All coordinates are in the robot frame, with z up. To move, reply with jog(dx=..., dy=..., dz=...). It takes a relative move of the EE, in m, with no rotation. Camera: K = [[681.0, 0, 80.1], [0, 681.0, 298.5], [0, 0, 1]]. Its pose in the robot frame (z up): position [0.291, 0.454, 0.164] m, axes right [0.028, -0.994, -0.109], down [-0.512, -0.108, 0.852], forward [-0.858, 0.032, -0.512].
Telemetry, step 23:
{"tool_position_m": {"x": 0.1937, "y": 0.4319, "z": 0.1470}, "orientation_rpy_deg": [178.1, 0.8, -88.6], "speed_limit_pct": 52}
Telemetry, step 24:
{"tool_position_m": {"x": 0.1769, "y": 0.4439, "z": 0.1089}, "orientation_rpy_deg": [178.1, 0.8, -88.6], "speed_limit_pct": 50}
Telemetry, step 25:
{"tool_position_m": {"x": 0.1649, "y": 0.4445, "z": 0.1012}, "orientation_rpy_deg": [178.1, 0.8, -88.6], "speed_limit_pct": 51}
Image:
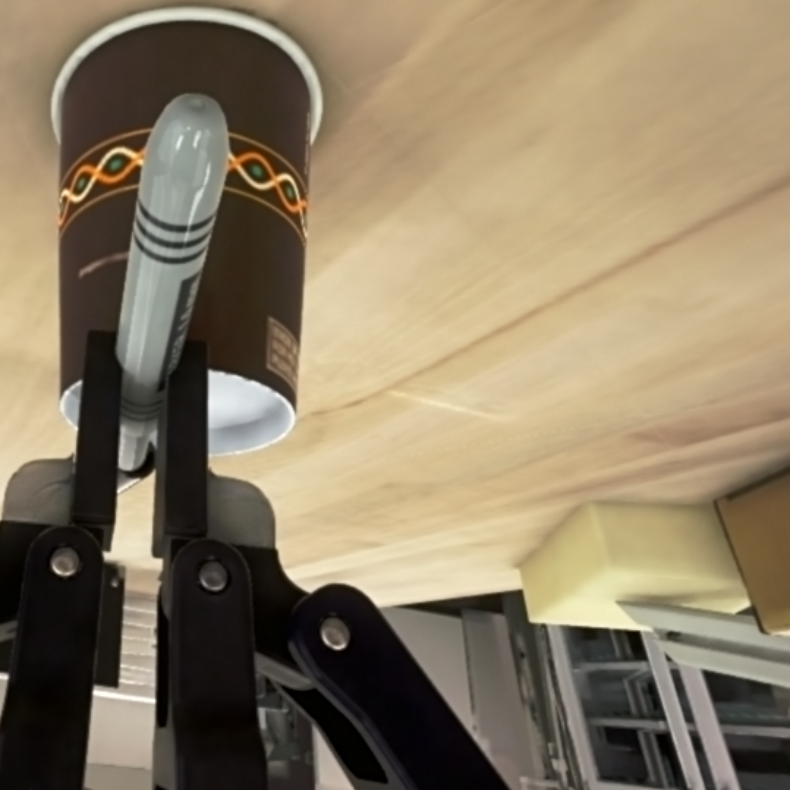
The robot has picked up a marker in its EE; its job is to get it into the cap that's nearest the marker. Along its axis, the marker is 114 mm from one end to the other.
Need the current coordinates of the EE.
{"x": 0.1649, "y": 0.4445, "z": 0.1012}

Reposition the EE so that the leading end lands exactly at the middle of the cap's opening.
jog(dx=-0.0112, dy=-0.0032, dz=-0.0037)

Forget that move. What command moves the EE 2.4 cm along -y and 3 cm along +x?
jog(dx=0.0300, dy=-0.0240, dz=0.0000)

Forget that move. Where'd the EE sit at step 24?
{"x": 0.1769, "y": 0.4439, "z": 0.1089}
